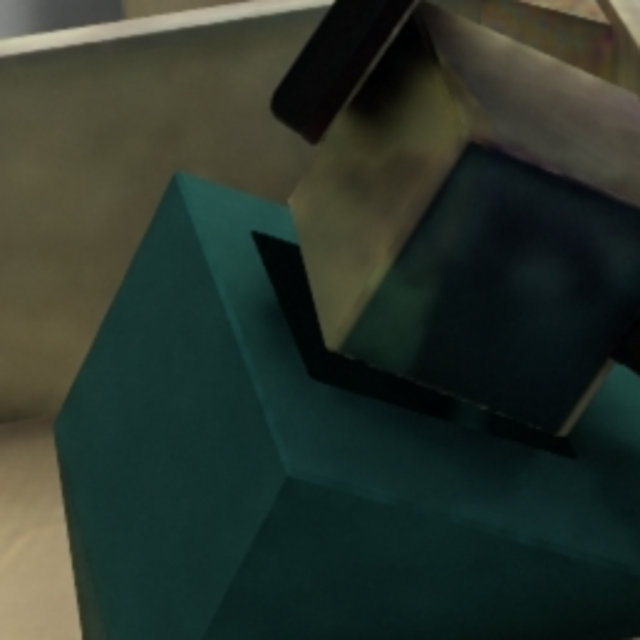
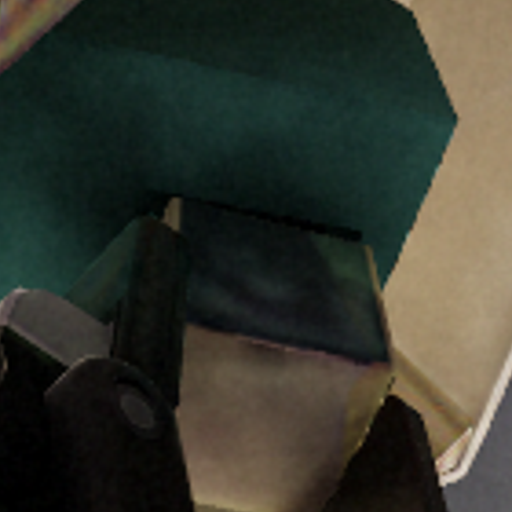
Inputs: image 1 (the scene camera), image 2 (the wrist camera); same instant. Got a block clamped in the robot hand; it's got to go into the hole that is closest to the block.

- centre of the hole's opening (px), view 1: [411, 342]
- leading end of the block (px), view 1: [422, 319]
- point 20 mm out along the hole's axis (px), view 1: [494, 186]
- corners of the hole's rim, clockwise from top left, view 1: [248, 228], [499, 310], [580, 461], [310, 379]
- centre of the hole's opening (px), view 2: [225, 295]
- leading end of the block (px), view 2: [241, 302]
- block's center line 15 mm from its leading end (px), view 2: [243, 368]
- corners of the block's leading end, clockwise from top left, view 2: [171, 193], [372, 244], [302, 395], [116, 352]
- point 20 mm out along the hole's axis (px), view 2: [229, 391]
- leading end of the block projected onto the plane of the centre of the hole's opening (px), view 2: [240, 283]
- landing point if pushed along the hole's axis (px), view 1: [405, 352]

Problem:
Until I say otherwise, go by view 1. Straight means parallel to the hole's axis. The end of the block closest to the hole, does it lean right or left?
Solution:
It leans left.

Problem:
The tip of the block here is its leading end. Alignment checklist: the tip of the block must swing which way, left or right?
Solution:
right

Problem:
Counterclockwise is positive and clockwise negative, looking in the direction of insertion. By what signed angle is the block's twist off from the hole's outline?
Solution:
-2°

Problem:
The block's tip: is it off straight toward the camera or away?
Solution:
Away, by 3°.

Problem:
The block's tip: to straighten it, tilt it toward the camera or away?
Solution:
Toward, by 3°.

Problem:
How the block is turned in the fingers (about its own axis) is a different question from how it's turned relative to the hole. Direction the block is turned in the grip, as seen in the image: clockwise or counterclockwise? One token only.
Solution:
counterclockwise

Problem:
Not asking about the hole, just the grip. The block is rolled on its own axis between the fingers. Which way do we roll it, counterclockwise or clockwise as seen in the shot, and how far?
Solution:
Clockwise, 25°

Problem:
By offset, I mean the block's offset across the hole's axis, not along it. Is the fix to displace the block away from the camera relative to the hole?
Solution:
Yes

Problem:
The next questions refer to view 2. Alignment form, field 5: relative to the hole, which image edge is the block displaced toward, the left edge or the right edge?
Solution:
Right edge

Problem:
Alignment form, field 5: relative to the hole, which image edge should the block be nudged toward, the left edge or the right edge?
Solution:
Left edge

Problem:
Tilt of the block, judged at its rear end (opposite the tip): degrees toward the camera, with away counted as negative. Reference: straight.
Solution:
5°

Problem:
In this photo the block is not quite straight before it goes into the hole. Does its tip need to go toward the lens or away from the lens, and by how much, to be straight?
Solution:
Toward the lens, 5°
